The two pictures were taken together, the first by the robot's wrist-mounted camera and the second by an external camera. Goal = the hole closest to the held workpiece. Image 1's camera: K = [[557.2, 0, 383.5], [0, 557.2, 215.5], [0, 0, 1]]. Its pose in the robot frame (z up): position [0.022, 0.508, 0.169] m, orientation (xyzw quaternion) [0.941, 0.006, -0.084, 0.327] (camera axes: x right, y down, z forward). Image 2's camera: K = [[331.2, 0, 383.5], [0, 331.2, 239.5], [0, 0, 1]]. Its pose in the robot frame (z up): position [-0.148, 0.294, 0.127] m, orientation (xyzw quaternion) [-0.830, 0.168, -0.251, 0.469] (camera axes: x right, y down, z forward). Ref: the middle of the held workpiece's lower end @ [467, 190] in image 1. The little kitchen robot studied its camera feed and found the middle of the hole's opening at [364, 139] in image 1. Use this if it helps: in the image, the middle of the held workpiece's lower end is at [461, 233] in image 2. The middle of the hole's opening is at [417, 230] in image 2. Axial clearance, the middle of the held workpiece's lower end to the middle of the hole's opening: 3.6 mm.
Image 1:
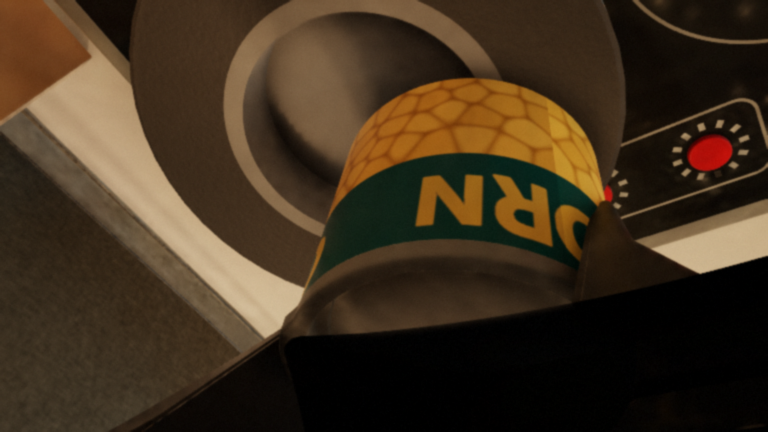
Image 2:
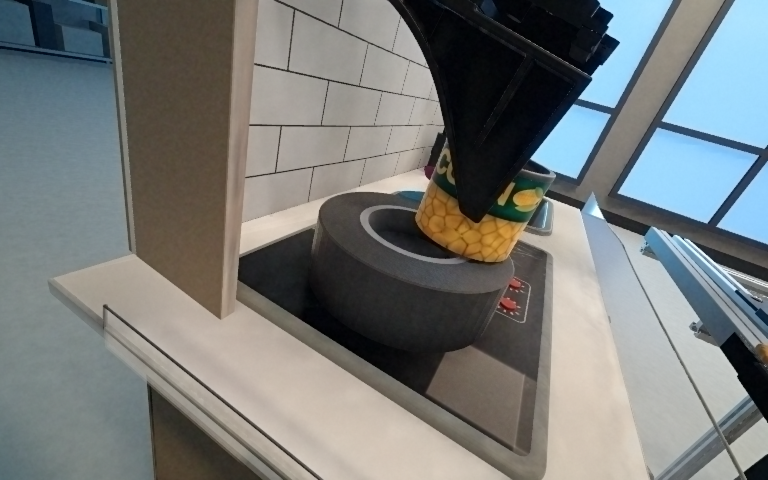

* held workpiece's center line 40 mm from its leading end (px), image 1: [461, 309]
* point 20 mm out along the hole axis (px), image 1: [348, 183]
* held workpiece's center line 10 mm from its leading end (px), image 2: [467, 220]
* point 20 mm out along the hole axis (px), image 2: [427, 202]
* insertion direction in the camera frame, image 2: [-0.26, 0.86, 0.43]
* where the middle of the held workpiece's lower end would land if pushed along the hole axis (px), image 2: [459, 238]
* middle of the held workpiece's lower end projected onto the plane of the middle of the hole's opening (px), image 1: [467, 183]
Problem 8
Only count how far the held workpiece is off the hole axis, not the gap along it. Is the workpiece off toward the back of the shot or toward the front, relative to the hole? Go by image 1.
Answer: Toward the back
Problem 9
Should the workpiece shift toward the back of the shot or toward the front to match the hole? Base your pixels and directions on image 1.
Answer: Toward the front
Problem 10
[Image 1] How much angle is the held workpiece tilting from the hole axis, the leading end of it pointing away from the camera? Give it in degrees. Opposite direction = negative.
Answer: -3
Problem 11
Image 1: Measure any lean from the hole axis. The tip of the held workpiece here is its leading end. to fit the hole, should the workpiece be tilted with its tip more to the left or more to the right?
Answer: right
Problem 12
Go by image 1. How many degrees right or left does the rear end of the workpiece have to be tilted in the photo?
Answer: 2° left.
